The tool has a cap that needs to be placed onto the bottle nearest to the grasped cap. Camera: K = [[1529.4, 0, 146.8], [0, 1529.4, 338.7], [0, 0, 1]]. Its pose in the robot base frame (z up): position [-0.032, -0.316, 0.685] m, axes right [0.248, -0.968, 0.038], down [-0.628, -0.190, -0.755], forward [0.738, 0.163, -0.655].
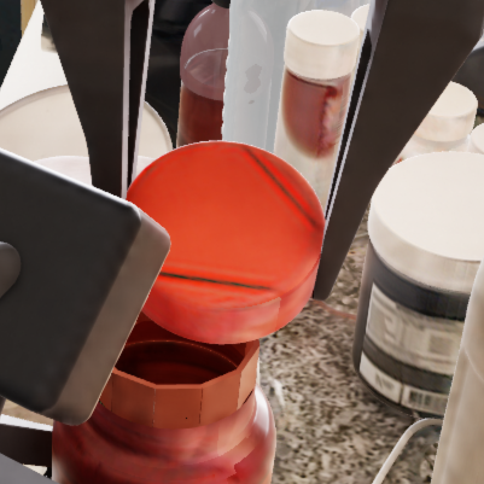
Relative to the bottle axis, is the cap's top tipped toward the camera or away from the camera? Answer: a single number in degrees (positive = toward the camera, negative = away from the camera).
+18
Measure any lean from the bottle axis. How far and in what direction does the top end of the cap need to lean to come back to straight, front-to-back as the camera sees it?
18° away from the camera
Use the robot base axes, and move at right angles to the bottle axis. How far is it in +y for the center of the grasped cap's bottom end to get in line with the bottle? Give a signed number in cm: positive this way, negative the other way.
+0.75
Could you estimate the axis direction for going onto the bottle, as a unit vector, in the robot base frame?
[0.00, 0.00, -1.00]
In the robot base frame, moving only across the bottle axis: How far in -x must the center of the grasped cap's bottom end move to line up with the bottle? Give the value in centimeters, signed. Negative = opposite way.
+1.21
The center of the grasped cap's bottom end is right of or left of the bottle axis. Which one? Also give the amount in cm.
Right, 0.96 cm
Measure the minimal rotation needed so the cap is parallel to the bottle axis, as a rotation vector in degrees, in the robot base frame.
[-4, 18, 0]
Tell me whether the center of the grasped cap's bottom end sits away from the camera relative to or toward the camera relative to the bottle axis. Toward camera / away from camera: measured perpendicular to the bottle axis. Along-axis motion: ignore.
Away
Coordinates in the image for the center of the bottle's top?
(172, 330)
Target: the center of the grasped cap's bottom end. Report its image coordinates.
(218, 260)
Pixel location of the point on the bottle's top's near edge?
(167, 388)
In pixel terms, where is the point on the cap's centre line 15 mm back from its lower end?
(222, 223)
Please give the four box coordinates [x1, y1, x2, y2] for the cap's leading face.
[119, 180, 317, 346]
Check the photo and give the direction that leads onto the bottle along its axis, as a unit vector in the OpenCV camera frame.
[-0.04, 0.75, 0.66]
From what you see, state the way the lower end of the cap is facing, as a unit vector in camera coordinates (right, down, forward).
[-0.02, 0.52, 0.86]
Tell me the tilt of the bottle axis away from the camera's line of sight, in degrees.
49°
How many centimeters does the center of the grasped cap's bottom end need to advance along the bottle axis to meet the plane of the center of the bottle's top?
1.34 cm
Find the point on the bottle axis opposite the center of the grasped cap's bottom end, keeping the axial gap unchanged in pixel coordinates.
(175, 285)
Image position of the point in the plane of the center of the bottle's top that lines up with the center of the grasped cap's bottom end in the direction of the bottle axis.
(214, 304)
